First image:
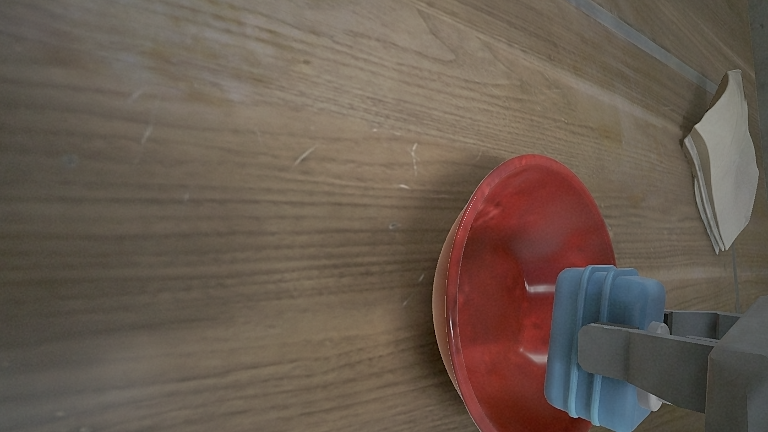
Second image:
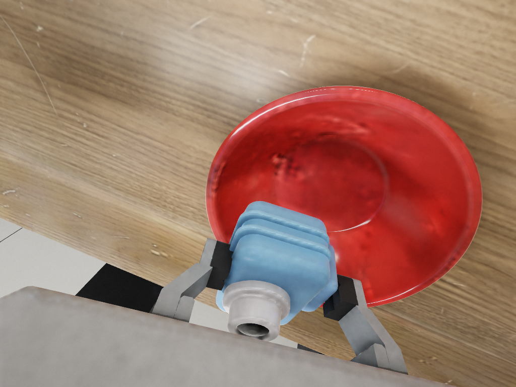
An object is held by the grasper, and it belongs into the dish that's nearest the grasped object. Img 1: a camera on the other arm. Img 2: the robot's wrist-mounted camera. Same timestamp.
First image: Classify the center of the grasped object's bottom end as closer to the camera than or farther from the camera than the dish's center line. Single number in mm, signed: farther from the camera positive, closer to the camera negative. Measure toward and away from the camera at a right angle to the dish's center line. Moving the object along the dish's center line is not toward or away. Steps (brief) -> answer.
The first image: leading end at (565, 330), dish at (553, 301)
The second image: leading end at (272, 239), dish at (327, 223)
Let g be the gap along the axis, d the offset away from the first image's camera, and s the offset downward in the first image
s ≈ 13.9 mm
In the first image it looks 5.4 mm out along the axis: 0.86 g + 0.51 d - 0.02 s = 5.4
In the second image it looks -31.8 mm across the axis (right is positive): 0.84 d - 0.55 s = -31.8
Solving: g = 23.7 mm, d = -28.8 mm
=> -28.8

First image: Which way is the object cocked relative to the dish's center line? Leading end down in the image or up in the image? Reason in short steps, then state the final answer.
Leading end at (565, 330)
10 mm back along its center line: (587, 336)
If it were straight, that would be at (585, 333)
The difference has a component of 3.2 px down in the image
At about 2.27 px/mm, that's 3.2 / 2.27 = 1.4 mm
Its tail end leans asin(1.4 / 10) = 8° that way, so its leading end points up in the image
=> Up

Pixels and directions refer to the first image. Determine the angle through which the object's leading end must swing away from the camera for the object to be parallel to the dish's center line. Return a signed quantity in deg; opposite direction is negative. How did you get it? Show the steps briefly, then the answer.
If it were straight, the object would be seen about 60° from end-on
It's seen about 71° from end-on
Its tail end leans 71 - 60 = 11° farther from the camera, so its leading end points closer to the camera
=> 11

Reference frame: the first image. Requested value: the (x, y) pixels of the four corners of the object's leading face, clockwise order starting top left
(554, 269), (587, 268), (574, 383), (540, 403)

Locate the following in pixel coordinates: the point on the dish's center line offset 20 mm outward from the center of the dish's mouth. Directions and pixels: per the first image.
(588, 304)

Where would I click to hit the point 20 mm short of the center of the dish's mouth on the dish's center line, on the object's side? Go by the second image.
(327, 243)

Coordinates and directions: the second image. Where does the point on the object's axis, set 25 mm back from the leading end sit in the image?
(268, 277)

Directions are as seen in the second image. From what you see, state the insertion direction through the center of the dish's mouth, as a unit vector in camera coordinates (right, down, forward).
[0.21, -0.49, 0.84]

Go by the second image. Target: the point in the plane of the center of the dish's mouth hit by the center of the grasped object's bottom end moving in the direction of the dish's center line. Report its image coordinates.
(278, 216)

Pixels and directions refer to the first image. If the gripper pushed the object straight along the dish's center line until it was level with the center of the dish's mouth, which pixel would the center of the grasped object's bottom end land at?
(521, 326)
